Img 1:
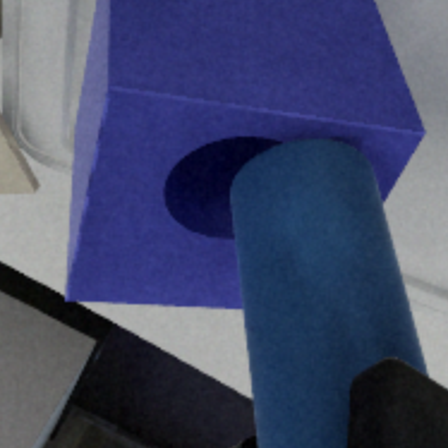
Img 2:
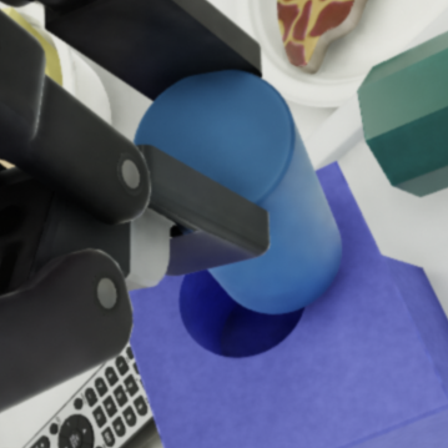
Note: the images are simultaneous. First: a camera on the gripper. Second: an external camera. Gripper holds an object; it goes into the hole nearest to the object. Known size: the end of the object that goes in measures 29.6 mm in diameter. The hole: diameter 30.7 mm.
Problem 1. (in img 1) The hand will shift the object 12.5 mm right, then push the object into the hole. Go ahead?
Not yet. That move goes the wrong way. Tilt the object's tail end 4° closer to the camera, pivoting on its leading end. Shift the object 12.5 mm left. Then push it straight in.
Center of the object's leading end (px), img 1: (302, 186)
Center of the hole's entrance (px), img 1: (240, 191)
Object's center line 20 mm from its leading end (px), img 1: (318, 269)
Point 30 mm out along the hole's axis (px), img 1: (258, 316)
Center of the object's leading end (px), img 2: (277, 253)
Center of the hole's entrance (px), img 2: (241, 294)
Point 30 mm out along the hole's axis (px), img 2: (203, 245)
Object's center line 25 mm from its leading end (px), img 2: (254, 214)
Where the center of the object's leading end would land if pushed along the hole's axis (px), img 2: (279, 256)
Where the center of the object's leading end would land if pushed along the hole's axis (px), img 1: (301, 180)

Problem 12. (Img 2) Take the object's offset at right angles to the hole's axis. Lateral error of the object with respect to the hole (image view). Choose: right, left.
Right

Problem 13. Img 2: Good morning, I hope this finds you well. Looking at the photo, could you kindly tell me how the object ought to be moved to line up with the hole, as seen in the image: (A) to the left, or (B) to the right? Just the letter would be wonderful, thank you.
A

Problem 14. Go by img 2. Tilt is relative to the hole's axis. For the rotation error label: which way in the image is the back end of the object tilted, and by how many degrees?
Right, 2°
